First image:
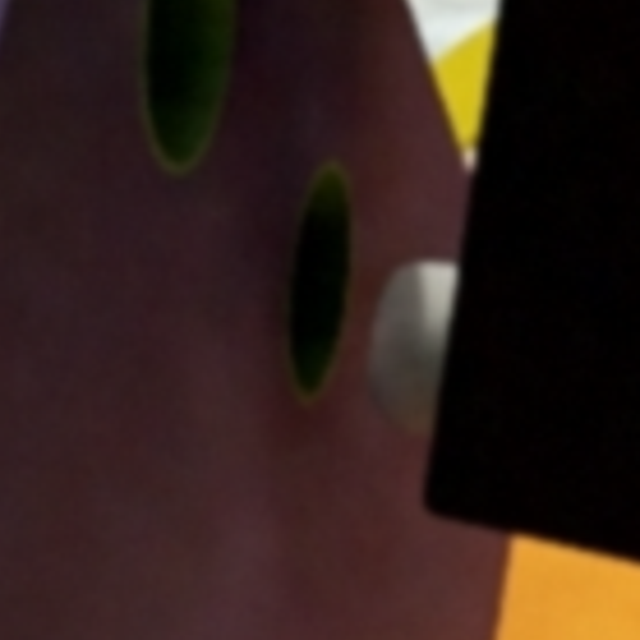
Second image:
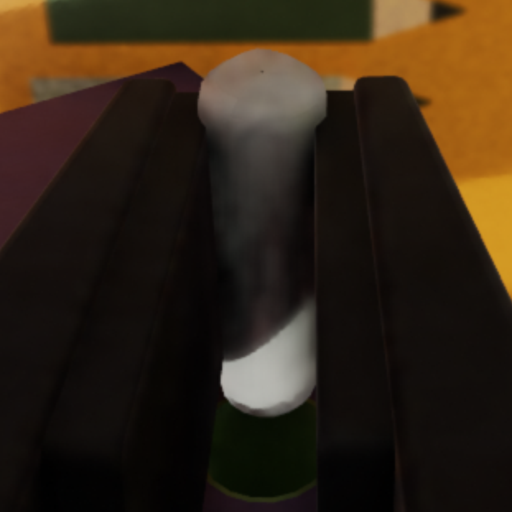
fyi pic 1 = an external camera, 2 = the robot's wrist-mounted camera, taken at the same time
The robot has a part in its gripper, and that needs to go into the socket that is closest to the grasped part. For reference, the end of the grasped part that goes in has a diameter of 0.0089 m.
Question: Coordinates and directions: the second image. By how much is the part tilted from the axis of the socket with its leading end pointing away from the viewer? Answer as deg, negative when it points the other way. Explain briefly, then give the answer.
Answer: Leading end at (268, 389)
30 mm back along its center line: (263, 94)
If it were straight, that would be at (266, 89)
The difference has a component of 5.0 px toward the viewer
At about 6.87 px/mm, that's 5.0 / 6.87 = 0.7 mm
Its rear end leans asin(0.7 / 30) = 1° that way, so its leading end points away from the viewer
=> 1
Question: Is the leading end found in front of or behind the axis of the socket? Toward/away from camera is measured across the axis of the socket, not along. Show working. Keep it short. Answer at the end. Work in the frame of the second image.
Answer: The second image: leading end at (268, 389), socket at (265, 441)
The first image: leading end at (373, 344), socket at (321, 281)
Let g be the gap along the axis, d the offset away from the second image's camera, and s the offset to the right in the second image
s ≈ 0.3 mm
In the second image it looks 4.3 mm out along the axis: 0.65 g + 0.76 d = 4.3
In the first image it looks 3.0 mm out along the axis: 0.97 g + 0.15 d - 0.2 s = 3.0
Solving: g = 2.6 mm, d = 3.4 mm
=> behind
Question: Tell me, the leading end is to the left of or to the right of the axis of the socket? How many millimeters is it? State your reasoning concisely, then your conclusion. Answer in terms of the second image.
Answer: Leading end at (268, 389), socket at (265, 441)
Gap along the axis ≈ 2.6 mm
Pushed straight in, it lands at (269, 410)
Its miss has a component of 3.4 px to the right
Scale that way ≈ 11.51 px/mm
Offset = 3.4 / 11.51 = 0.3 mm
=> right, 0.3 mm
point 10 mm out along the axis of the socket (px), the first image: (515, 301)
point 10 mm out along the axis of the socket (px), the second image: (265, 355)
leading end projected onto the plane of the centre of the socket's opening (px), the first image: (323, 339)
